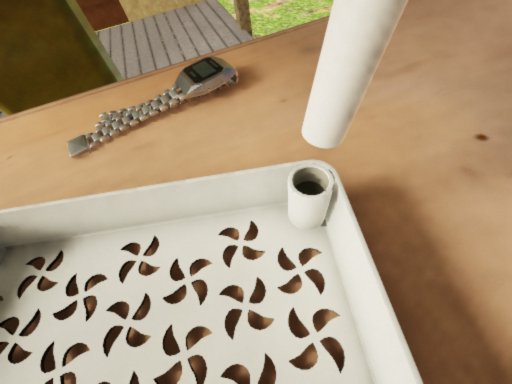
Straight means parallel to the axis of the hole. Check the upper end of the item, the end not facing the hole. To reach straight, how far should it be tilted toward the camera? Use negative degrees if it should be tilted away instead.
2°
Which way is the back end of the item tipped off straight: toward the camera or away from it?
The back end is tipped away from the camera.
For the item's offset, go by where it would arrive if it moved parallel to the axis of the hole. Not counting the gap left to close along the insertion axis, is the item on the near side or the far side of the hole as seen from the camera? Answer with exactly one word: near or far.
far
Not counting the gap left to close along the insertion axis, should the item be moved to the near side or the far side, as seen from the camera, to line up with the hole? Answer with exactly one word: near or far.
near
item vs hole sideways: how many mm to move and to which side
1 mm, left
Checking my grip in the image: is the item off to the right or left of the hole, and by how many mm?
Right, 1 mm
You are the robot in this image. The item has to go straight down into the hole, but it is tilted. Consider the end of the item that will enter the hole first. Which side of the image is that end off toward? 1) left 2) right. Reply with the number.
1
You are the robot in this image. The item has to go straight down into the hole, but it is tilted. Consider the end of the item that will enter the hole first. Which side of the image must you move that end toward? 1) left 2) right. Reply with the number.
2
